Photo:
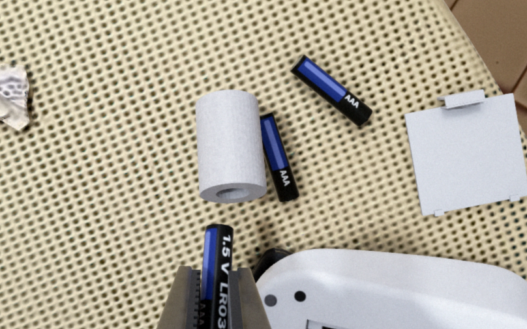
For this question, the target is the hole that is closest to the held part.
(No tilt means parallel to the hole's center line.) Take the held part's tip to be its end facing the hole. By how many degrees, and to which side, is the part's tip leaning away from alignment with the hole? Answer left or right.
7 degrees, right

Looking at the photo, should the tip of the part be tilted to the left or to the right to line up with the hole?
To the left.

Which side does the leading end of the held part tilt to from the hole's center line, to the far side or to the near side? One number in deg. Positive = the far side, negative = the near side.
6

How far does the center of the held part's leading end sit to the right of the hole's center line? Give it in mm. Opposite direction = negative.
-5.8

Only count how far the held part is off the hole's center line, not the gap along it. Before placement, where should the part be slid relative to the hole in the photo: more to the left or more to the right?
It should be slid more to the right.

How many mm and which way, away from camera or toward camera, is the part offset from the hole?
7.3 mm away from the camera.

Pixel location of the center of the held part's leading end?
(219,227)

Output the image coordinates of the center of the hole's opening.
(233,193)

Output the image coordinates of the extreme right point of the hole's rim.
(250,192)

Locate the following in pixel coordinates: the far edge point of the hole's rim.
(233,198)

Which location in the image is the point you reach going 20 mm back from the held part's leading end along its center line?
(216,281)

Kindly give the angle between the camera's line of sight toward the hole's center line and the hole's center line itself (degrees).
73 degrees

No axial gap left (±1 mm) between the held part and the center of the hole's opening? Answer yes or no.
No

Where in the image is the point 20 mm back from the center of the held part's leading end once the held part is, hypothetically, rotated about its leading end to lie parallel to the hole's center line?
(223,283)

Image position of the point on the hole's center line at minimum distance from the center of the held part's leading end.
(235,221)
